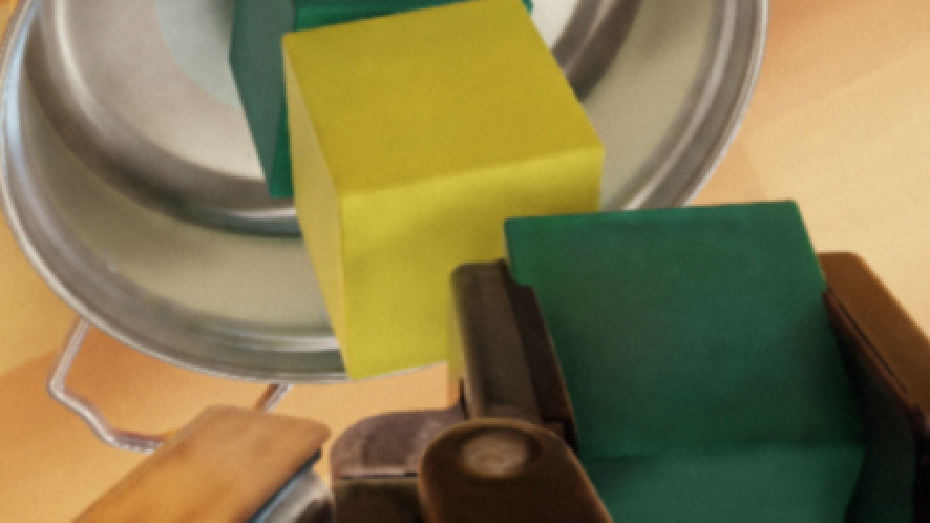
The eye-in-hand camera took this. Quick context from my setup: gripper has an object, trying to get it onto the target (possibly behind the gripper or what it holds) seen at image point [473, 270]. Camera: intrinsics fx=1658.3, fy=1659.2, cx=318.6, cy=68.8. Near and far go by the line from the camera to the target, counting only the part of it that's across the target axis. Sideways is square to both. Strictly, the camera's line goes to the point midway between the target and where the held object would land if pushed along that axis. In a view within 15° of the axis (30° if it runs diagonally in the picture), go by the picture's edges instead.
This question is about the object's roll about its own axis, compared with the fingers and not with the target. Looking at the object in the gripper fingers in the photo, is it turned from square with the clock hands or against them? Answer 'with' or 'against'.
against
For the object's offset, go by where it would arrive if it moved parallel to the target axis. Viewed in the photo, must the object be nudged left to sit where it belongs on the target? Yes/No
Yes
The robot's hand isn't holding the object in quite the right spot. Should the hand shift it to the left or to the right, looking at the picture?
It should shift it to the left.
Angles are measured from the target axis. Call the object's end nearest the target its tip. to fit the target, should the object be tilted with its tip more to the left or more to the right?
left
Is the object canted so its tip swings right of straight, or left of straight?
Right
